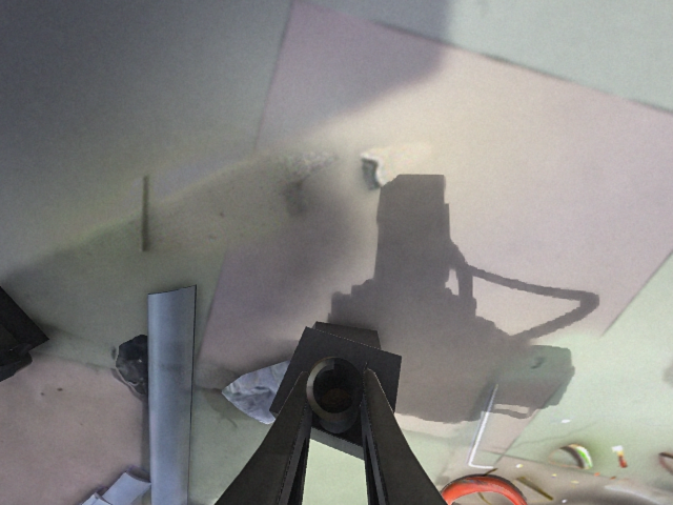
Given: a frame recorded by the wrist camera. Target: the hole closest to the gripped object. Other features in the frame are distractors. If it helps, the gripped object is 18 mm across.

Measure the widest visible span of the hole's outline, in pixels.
45 px
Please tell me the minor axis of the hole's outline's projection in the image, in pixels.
41 px
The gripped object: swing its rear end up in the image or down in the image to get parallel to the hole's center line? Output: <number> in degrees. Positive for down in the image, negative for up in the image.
-3.2
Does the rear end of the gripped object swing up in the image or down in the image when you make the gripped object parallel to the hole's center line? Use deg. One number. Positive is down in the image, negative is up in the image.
-3.2
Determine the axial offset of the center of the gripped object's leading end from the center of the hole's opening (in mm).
1.7 mm
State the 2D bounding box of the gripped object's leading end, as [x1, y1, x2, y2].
[315, 383, 358, 433]
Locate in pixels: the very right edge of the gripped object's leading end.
(358, 407)
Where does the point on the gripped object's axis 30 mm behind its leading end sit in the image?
(335, 391)
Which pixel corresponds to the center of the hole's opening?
(330, 380)
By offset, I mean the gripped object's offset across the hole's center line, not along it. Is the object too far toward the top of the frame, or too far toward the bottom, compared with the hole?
Too far toward the bottom
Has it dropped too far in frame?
Yes
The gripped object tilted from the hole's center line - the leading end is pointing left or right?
Right
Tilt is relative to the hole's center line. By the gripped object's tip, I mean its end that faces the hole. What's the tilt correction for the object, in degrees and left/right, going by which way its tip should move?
2.0° left
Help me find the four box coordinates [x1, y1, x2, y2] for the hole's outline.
[310, 359, 351, 404]
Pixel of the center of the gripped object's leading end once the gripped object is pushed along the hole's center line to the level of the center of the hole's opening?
(336, 408)
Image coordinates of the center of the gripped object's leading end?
(336, 407)
